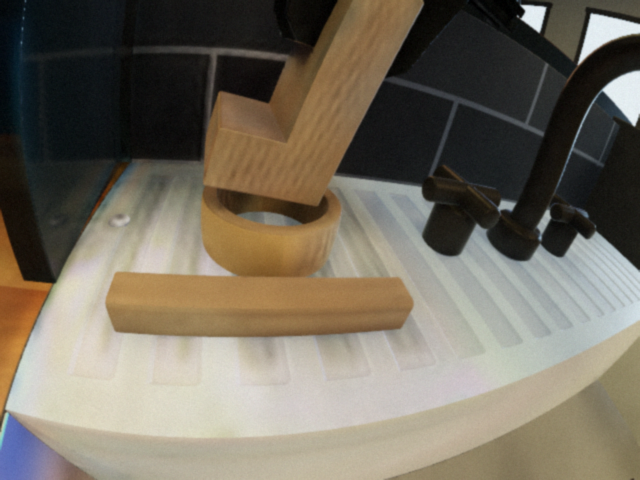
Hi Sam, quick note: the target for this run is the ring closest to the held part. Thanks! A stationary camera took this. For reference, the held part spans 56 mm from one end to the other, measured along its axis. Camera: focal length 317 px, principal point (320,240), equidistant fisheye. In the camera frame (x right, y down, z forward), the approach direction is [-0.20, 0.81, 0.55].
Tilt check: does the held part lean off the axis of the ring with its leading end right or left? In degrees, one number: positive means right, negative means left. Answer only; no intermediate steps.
-12

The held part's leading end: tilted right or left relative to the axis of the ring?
Left

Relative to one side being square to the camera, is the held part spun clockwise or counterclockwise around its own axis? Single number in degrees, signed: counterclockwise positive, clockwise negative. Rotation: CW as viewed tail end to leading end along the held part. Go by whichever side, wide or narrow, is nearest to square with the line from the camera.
16

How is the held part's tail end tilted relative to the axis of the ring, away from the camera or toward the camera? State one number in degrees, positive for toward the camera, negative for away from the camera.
4

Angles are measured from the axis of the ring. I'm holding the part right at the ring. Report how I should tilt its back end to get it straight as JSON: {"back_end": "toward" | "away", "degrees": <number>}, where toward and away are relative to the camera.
{"back_end": "away", "degrees": 4}

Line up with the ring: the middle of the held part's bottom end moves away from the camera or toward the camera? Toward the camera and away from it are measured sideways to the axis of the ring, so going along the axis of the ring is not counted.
Toward

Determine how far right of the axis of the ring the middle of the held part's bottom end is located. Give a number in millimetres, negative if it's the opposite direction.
-5.6

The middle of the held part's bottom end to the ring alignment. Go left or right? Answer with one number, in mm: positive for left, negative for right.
-5.6

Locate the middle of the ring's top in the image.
(273,195)

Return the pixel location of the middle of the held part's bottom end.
(256,168)

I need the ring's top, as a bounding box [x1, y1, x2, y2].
[202, 167, 342, 236]

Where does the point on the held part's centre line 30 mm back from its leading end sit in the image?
(297,65)

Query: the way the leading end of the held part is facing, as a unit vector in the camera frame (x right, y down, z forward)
[-0.40, 0.73, 0.55]

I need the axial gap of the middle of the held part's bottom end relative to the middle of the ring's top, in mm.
7.2 mm

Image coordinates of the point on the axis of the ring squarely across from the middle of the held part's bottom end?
(276,172)

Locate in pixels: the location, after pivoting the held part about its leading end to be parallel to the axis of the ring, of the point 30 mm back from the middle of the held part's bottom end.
(273,58)
